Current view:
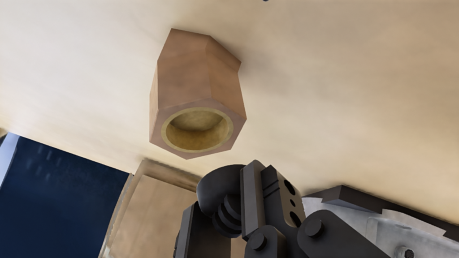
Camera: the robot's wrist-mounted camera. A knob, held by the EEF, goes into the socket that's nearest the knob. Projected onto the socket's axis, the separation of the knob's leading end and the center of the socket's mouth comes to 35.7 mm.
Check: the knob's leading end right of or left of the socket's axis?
Right
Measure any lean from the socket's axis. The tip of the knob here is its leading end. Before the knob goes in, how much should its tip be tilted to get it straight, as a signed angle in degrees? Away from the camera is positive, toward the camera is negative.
-2°
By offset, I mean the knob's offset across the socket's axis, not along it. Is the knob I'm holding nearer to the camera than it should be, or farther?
It's nearer than it should be.
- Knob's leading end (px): [227, 183]
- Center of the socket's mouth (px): [197, 131]
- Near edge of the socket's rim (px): [194, 110]
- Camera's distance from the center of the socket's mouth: 18.7 cm
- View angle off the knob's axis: 58°
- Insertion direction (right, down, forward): [-0.13, -0.77, 0.62]
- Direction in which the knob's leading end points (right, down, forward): [-0.24, -0.73, 0.64]
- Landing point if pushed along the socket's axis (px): [218, 118]
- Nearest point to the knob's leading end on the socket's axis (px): [203, 195]
